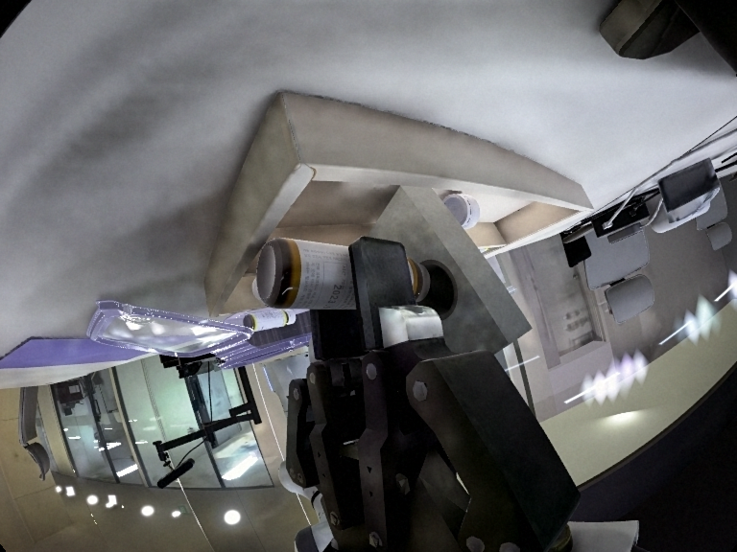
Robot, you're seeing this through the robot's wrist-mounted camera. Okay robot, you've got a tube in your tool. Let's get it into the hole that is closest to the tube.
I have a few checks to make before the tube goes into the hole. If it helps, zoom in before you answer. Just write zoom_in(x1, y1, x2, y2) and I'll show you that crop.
zoom_in(250, 130, 570, 450)
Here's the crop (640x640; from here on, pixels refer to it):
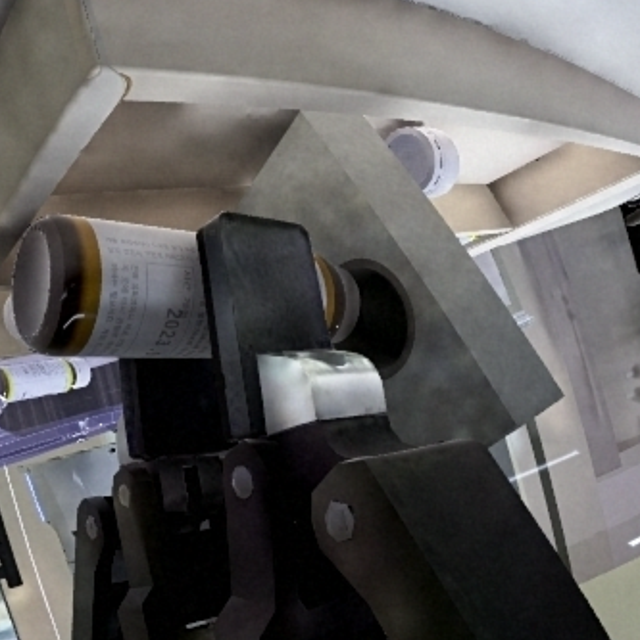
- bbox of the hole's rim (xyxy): [324, 267, 407, 373]
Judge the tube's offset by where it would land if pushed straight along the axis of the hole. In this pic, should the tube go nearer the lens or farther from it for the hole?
Nearer
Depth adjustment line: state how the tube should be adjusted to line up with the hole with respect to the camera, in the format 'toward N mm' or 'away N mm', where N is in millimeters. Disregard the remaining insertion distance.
toward 4.2 mm
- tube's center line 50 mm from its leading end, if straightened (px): (140, 343)
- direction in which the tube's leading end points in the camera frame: [0.78, 0.06, 0.62]
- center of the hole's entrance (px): (364, 320)
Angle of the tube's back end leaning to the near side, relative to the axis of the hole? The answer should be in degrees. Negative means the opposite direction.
+2
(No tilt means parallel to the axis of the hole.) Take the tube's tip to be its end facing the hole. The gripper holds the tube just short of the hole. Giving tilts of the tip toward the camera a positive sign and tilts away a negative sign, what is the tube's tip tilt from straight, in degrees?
-2°
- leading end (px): (330, 304)
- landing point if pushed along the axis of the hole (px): (345, 301)
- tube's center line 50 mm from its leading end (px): (139, 291)
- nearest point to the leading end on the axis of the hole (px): (348, 324)
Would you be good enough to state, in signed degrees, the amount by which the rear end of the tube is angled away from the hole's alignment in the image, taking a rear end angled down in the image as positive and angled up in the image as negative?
-11°
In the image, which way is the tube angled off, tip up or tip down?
Tip down
